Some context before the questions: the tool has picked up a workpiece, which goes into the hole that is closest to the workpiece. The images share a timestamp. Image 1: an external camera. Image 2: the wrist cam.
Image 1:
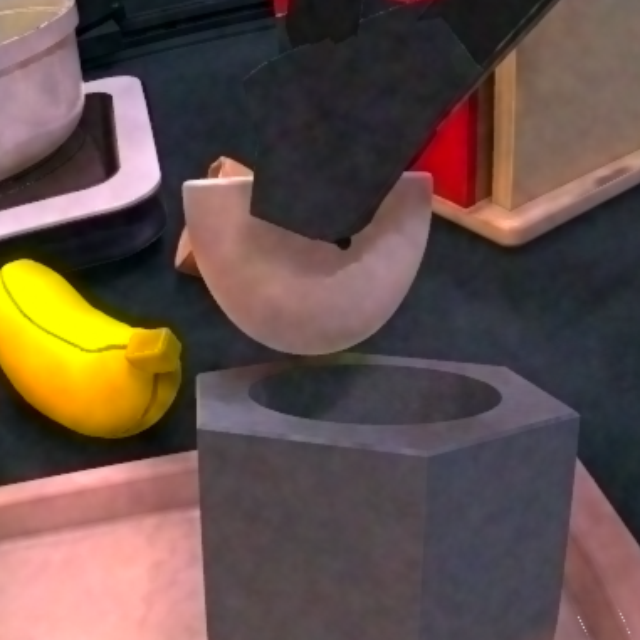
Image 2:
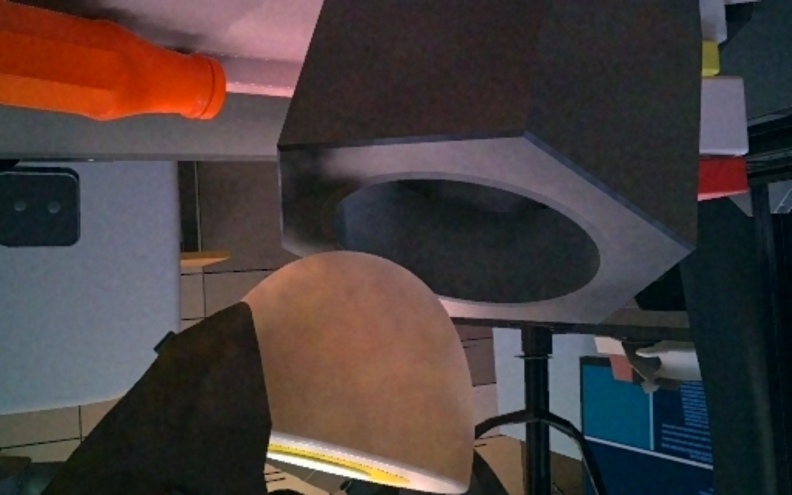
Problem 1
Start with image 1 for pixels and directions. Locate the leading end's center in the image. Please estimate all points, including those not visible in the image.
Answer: [313, 352]
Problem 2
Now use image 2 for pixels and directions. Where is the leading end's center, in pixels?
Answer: [369, 261]
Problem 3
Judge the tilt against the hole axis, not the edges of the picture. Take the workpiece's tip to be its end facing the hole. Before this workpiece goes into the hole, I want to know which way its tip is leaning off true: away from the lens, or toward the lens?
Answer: Toward the lens
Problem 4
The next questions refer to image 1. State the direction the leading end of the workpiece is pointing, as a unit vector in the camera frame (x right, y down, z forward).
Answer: [0.03, 0.95, 0.32]
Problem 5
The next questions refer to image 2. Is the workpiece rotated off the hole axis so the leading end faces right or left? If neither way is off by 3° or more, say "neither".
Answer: neither
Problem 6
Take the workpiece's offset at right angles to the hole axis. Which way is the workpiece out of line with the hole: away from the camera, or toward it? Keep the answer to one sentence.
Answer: It is out of line away from the camera.
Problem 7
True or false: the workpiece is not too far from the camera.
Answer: False
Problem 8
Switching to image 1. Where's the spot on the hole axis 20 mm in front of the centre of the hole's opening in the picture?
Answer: [377, 261]
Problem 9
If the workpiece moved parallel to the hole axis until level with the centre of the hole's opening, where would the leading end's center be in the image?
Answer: [313, 377]
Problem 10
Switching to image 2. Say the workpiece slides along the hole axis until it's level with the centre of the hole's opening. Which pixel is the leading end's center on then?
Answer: [375, 236]
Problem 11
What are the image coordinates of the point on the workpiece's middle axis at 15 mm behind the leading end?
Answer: [345, 360]
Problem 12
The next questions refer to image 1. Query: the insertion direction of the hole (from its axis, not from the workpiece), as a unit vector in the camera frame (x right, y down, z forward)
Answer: [-0.01, 0.96, 0.30]
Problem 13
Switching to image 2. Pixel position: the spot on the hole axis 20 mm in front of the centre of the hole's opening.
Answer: [437, 381]
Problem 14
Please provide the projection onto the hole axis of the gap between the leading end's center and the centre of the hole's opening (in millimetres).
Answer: 4.3
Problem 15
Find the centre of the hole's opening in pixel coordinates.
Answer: [461, 250]
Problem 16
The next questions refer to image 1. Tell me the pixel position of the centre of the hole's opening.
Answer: [375, 390]
